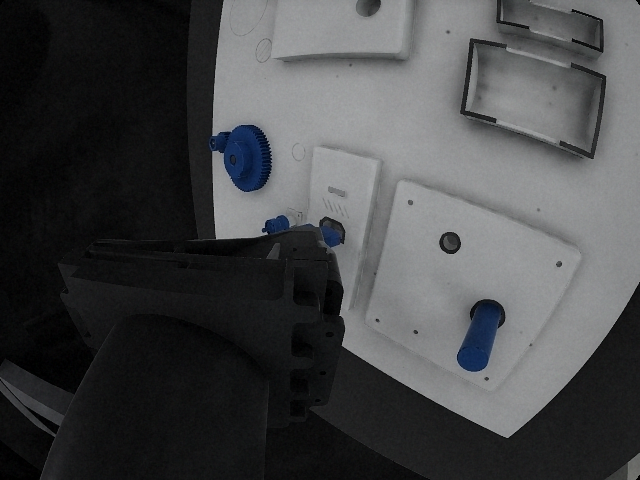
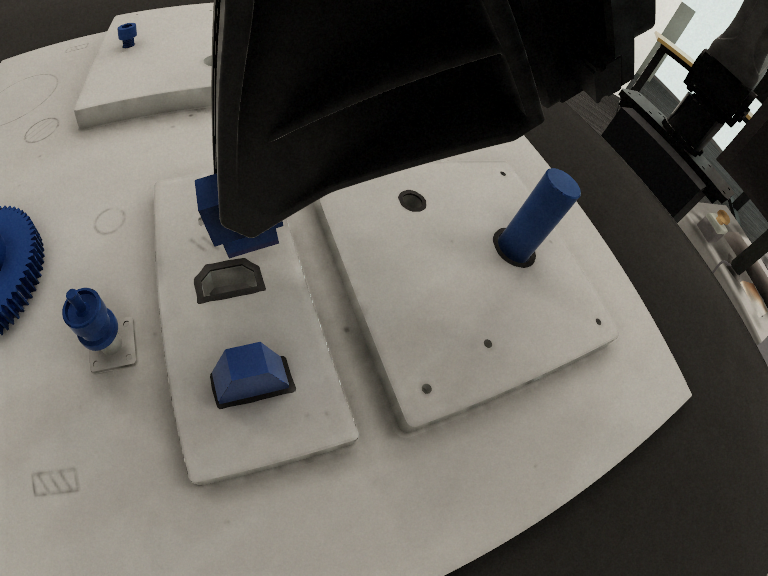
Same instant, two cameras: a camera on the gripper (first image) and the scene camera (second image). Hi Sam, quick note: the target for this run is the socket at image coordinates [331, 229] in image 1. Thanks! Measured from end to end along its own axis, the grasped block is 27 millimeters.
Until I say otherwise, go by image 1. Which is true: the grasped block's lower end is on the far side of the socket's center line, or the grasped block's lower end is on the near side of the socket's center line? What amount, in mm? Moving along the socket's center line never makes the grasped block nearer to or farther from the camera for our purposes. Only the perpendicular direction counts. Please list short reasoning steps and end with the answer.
Image 1: leading end at [331, 234], socket at [331, 229]
Image 2: leading end at [251, 241], socket at [228, 278]
Let g be the gap along the axis, d the offset away from image 1's camera, and s the offset downward in image 1
s ≈ 3.0 mm
In image 1 it looks 1.5 mm out along the axis: 0.67 g + 0.75 d - 0.01 s = 1.5
In image 2 it looks 10.5 mm out along the axis: 0.55 g - 0.55 d - 0.63 s = 10.5
Solving: g = 13.0 mm, d = -9.6 mm
Answer: Near side, 9.6 mm

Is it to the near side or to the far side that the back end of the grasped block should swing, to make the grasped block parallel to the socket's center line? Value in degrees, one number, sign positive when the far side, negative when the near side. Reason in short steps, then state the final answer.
If it were straight, the grasped block would be seen about 42° from end-on
It's seen about 50° from end-on
Its back end leans 50 - 42 = 8° to the far side, so its leading end points to the near side
Answer: -8

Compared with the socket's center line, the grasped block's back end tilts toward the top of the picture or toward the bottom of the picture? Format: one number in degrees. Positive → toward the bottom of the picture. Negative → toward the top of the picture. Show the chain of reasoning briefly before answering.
Leading end at [331, 234]
10 mm back along its center line: [319, 237]
If it were straight, that would be at [321, 238]
The difference has a component of 1.6 px toward the top of the picture
At about 1.61 px/mm, that's 1.6 / 1.61 = 1.0 mm
Its back end leans asin(1.0 / 10) = 6° that way, so its leading end points toward the bottom of the picture
Answer: -6
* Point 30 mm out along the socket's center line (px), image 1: [302, 241]
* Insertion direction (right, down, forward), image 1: [0.64, -0.29, 0.71]
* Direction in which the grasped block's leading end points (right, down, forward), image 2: [-0.09, 0.48, 0.87]
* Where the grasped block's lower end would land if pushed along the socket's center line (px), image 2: [252, 264]
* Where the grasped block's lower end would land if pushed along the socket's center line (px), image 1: [343, 228]
